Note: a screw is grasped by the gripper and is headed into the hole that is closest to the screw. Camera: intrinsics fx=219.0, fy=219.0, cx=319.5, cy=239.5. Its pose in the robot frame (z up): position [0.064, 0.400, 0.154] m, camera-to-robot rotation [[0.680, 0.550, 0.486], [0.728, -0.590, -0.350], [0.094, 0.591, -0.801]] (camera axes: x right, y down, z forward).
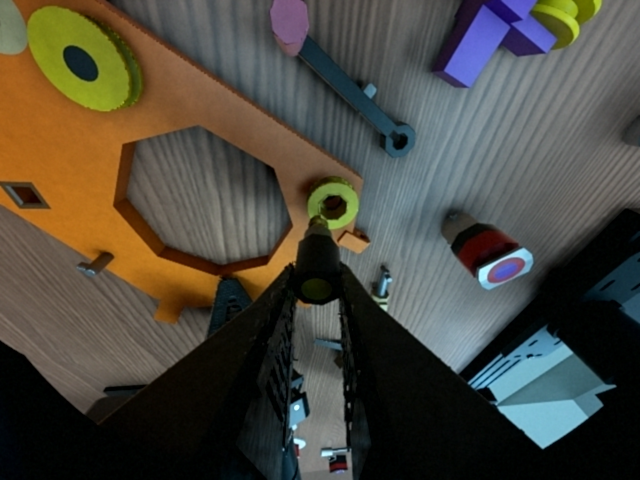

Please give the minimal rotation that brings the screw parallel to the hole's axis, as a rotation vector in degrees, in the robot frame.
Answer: [-4, 5, 0]
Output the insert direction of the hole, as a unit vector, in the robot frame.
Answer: [0.00, 0.00, -1.00]
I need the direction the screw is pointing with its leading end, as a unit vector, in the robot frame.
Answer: [0.08, 0.07, -0.99]
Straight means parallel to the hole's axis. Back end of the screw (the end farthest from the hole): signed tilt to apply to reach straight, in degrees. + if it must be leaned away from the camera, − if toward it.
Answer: 2°
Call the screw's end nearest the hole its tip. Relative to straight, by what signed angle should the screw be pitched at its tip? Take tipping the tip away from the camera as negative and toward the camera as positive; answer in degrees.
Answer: +2°
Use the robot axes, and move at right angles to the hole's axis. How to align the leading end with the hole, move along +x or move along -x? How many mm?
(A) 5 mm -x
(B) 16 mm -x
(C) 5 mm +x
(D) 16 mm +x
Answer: C
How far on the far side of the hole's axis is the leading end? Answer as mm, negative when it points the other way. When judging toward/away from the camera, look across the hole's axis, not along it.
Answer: 0
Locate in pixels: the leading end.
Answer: (318, 222)
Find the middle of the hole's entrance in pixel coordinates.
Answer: (333, 207)
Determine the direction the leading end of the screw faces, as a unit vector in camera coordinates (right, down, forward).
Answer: [0.01, -0.58, 0.81]
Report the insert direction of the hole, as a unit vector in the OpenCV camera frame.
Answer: [-0.09, -0.59, 0.80]
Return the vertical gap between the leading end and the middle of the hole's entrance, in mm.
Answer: 12
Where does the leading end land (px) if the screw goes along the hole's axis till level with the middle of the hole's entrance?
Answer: (316, 212)
